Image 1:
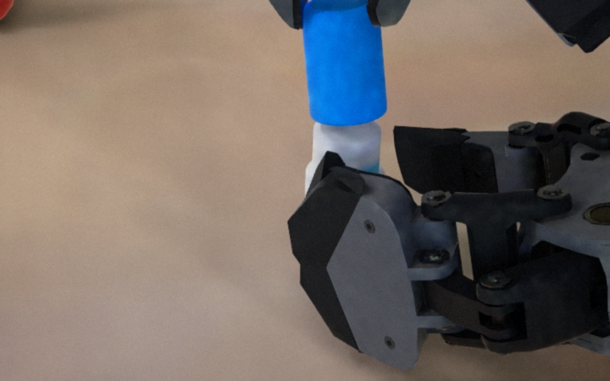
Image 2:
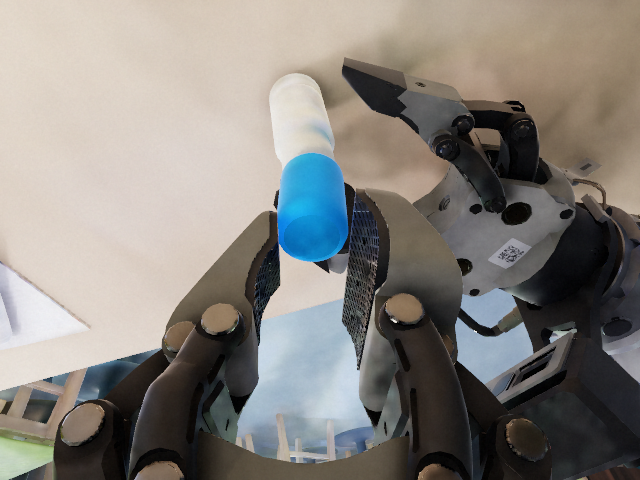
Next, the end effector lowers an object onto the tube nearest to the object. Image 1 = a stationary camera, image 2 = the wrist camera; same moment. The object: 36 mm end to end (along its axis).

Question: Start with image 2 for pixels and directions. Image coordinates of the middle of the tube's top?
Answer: (310, 171)
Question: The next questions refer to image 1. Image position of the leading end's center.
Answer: (348, 111)
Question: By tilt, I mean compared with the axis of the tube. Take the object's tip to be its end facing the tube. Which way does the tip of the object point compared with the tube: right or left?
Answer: Right
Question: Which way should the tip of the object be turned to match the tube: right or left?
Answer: Left
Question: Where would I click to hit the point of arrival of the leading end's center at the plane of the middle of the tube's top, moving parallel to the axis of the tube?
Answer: (347, 127)
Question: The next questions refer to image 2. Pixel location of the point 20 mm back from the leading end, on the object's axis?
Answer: (311, 209)
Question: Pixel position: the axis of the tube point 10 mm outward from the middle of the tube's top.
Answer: (313, 187)
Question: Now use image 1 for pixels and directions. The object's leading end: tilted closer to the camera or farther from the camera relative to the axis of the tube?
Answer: closer
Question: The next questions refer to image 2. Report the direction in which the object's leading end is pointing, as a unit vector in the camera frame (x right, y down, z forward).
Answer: [-0.01, -0.63, 0.78]
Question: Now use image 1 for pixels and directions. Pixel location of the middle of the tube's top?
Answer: (347, 127)
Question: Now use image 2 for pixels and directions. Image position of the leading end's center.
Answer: (312, 180)
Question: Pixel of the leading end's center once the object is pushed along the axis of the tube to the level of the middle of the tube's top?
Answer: (310, 171)
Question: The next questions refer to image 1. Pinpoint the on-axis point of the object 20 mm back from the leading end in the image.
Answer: (343, 51)
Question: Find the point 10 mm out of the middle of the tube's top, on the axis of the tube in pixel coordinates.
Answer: (348, 100)
